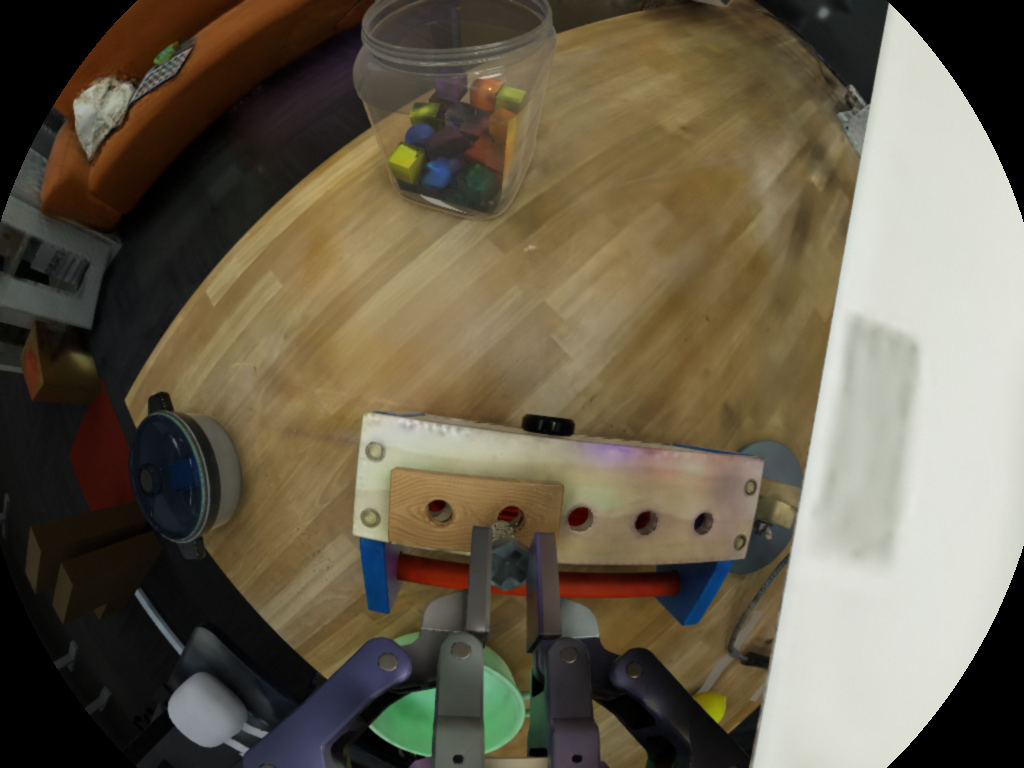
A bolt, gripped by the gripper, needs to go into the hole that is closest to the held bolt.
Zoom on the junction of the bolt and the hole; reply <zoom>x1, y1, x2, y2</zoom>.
<zoom>450, 480, 550, 580</zoom>
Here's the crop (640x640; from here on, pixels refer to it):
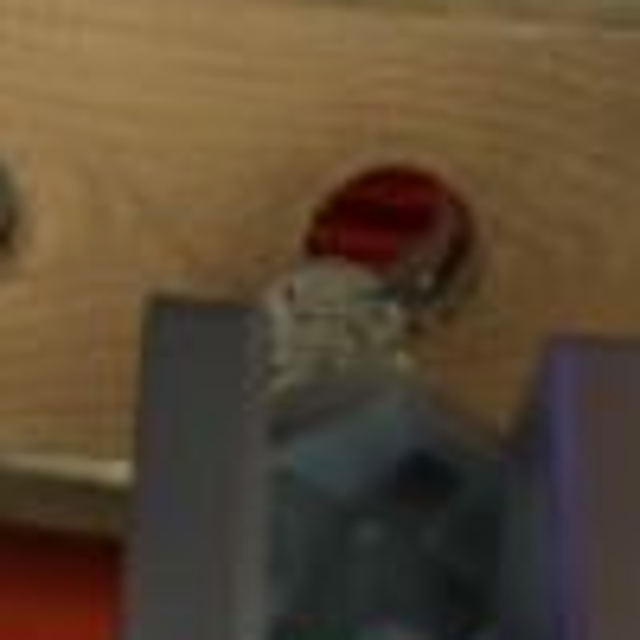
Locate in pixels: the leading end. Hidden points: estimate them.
(323, 304)
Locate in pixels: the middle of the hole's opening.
(394, 251)
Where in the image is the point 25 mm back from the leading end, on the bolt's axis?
(343, 413)
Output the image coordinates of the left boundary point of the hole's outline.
(308, 266)
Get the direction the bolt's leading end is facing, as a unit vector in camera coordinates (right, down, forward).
[-0.08, 0.08, 0.99]
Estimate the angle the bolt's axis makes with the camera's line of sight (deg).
18
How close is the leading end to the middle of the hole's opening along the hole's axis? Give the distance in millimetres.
5.4 mm
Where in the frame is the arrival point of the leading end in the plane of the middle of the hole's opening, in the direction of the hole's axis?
(320, 283)
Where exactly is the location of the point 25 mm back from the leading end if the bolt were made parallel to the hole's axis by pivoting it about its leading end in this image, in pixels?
(338, 418)
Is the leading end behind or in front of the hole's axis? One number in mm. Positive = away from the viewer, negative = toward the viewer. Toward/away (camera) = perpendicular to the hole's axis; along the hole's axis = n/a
+1.6
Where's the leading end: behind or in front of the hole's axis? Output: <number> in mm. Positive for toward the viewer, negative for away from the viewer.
-1.6
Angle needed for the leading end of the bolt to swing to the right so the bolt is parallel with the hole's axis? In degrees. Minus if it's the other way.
+1
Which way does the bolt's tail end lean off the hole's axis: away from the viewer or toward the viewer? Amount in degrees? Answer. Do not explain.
1° toward
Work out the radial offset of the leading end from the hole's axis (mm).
6.3
